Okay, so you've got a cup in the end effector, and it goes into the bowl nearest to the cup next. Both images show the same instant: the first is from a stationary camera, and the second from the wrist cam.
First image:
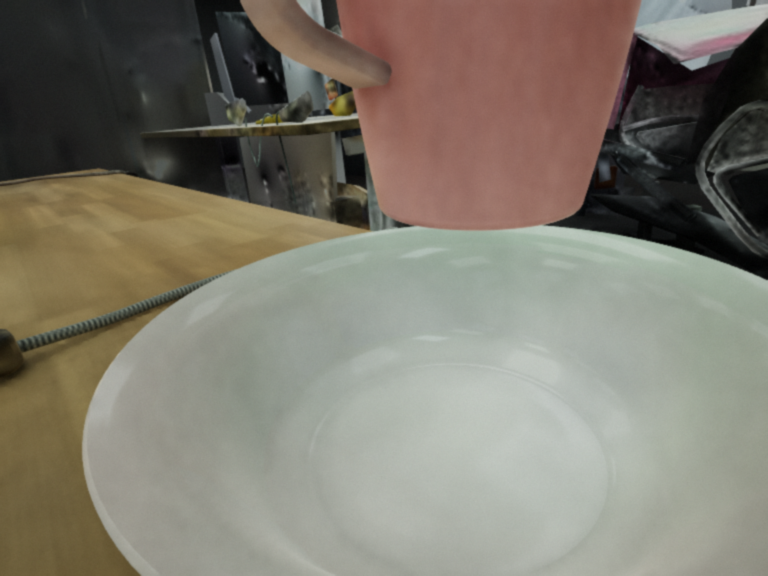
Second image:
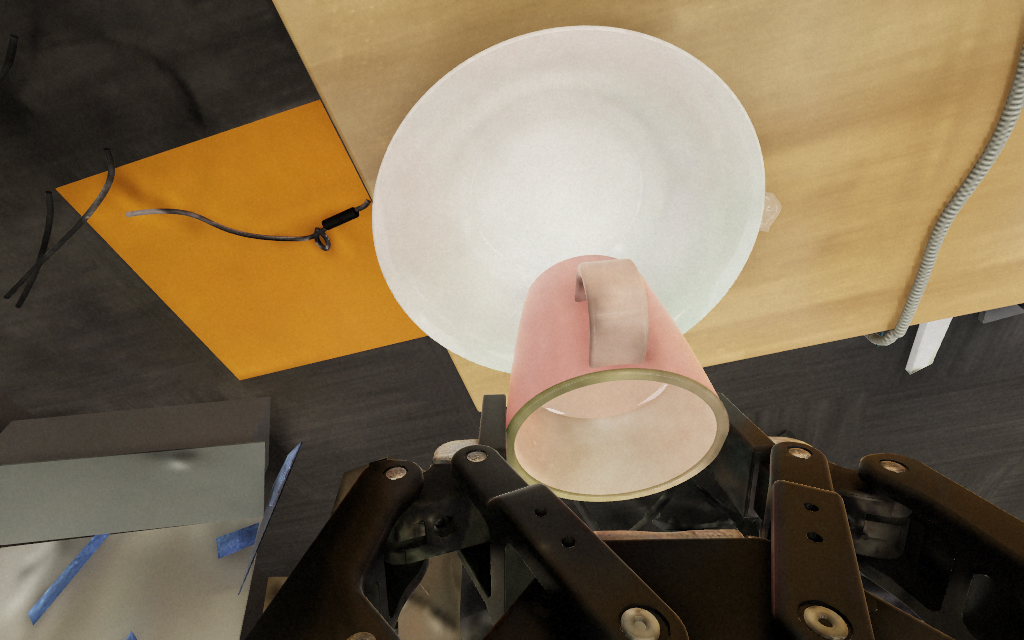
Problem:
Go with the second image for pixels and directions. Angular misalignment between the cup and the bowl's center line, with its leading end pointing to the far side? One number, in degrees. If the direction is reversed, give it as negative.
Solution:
-1

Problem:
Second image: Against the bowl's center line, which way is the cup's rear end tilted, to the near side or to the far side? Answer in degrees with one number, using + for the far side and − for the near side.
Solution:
1

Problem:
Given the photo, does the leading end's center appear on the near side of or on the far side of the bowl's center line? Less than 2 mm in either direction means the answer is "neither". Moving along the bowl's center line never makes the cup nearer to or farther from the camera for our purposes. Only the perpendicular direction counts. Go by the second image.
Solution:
far side

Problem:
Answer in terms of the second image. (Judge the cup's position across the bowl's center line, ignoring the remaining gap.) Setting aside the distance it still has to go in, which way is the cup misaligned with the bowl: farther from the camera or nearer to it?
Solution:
Farther
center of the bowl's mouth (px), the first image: (447, 305)
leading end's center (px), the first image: (476, 206)
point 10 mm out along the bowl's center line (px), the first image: (446, 268)
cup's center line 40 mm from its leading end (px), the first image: (481, 26)
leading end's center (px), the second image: (585, 304)
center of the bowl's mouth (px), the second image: (566, 246)
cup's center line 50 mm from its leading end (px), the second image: (605, 403)
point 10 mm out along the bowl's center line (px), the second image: (569, 260)
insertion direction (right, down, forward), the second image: [-0.03, -0.65, 0.76]
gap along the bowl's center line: 22 mm
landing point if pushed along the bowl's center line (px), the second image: (578, 272)
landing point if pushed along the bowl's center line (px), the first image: (476, 286)

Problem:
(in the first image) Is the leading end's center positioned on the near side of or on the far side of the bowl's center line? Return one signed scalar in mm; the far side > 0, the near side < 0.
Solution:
12

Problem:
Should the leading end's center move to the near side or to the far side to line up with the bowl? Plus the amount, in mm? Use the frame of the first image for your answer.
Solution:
near side, 12 mm

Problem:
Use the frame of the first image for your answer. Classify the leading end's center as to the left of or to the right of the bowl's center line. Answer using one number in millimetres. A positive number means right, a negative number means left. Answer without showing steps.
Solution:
7
